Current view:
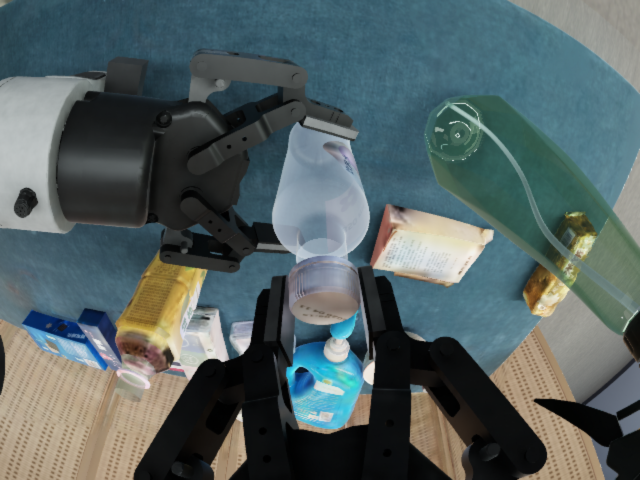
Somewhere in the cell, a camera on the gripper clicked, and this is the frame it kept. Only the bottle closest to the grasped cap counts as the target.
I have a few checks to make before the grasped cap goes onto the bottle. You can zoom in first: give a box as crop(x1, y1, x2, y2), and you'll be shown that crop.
crop(270, 190, 390, 310)
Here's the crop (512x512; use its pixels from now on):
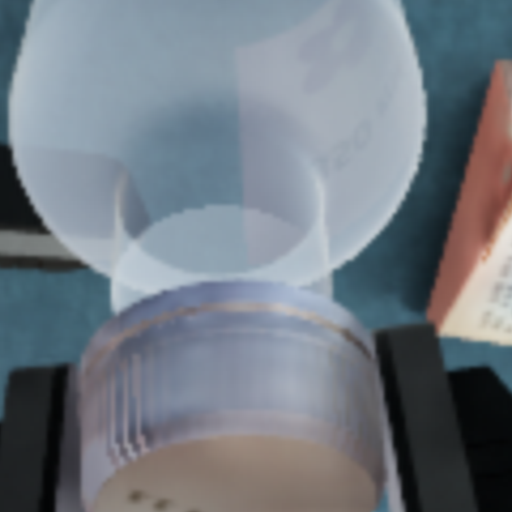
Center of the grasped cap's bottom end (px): (227,373)
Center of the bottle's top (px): (221,295)
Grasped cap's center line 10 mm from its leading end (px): (232,449)
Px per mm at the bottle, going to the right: 8.8
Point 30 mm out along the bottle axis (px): (228,494)
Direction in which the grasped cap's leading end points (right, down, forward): [-0.05, -0.73, 0.68]
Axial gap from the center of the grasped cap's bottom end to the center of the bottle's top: 0.8 cm
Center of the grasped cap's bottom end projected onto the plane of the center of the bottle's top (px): (226,327)
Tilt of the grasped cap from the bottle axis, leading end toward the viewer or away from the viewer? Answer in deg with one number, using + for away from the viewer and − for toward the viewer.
-11
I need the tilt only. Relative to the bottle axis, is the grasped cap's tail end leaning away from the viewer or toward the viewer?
Away
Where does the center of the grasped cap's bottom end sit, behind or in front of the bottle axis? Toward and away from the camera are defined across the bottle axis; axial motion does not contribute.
Behind
